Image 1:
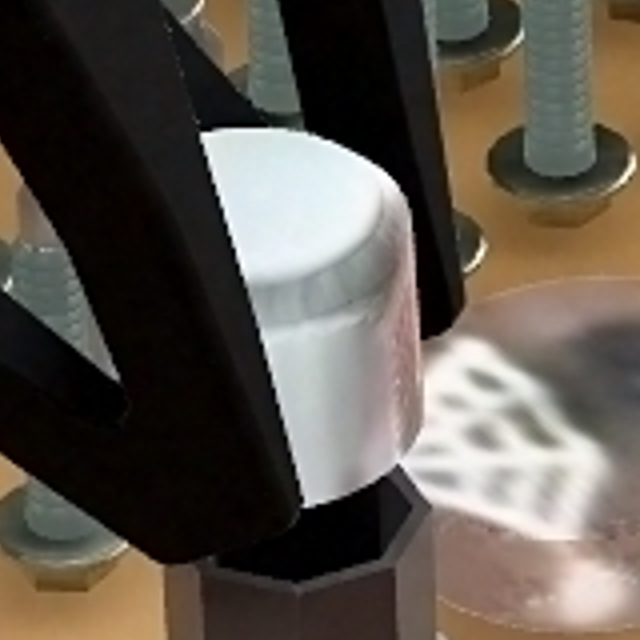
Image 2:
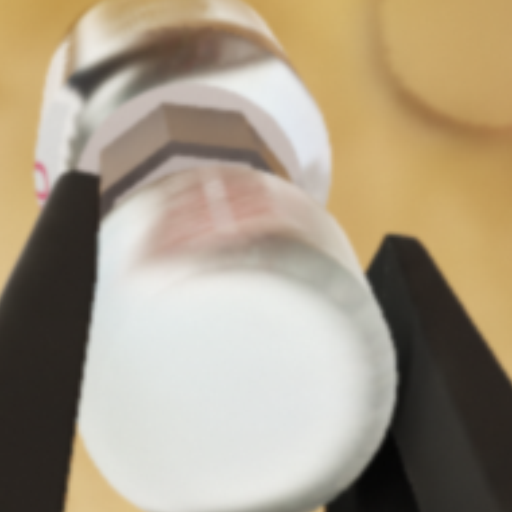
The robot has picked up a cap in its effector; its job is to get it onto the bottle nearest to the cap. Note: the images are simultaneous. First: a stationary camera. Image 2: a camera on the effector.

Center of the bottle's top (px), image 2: [199, 245]
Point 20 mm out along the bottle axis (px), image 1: [285, 309]
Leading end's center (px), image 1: [256, 416]
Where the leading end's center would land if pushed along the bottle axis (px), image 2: [208, 270]
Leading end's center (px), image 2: [216, 306]
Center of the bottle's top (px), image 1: [295, 512]
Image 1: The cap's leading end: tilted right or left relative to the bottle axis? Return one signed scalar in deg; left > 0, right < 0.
0
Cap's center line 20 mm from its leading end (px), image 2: [238, 395]
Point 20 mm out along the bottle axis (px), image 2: [215, 319]
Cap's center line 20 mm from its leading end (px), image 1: [246, 211]
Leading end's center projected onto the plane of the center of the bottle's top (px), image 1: [261, 515]
